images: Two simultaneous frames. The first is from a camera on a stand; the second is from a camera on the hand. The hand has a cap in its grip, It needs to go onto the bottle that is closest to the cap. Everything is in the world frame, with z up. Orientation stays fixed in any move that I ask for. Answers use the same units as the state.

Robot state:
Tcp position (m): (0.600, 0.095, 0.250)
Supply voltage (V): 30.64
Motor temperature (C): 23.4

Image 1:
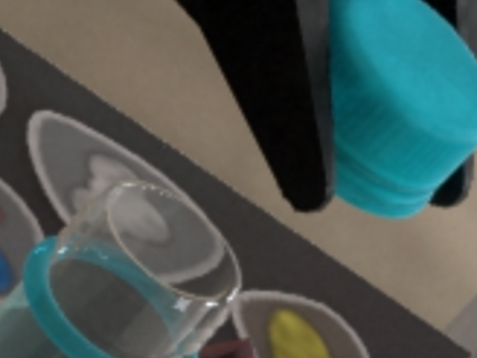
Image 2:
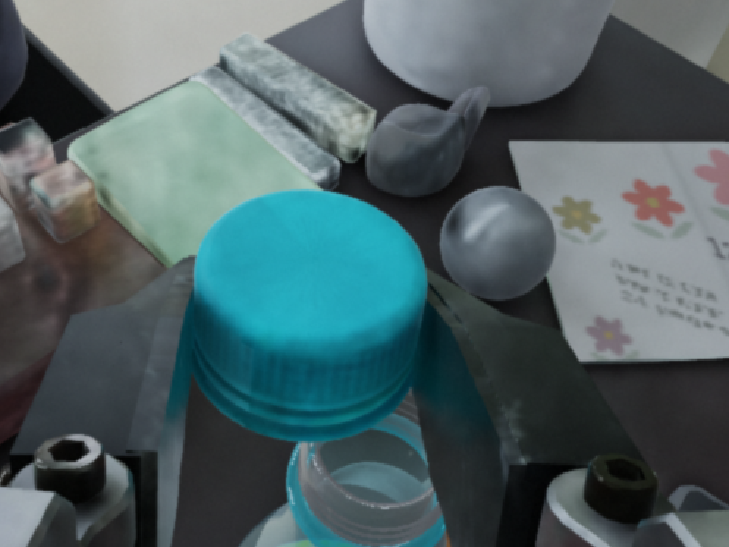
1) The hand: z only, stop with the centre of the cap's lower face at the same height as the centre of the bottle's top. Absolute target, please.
(0.600, 0.095, 0.224)
